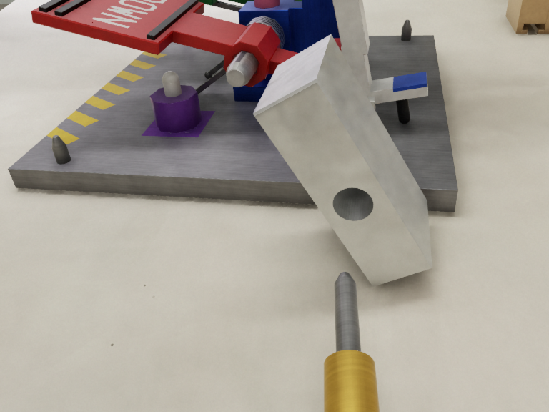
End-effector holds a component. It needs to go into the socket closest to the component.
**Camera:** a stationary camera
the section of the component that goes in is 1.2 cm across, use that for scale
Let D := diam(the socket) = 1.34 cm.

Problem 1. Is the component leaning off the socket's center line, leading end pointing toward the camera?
yes
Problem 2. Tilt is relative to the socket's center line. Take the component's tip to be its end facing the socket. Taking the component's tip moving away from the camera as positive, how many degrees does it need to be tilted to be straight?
2°
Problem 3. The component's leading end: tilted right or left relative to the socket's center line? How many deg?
left, 7°
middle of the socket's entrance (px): [352, 204]
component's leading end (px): [344, 274]
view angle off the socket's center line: 35°
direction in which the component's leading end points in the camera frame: [0.07, -0.62, 0.79]
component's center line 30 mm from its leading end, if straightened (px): [333, 362]
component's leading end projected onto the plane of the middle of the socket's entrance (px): [353, 204]
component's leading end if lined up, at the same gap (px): [344, 274]
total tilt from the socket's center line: 7°
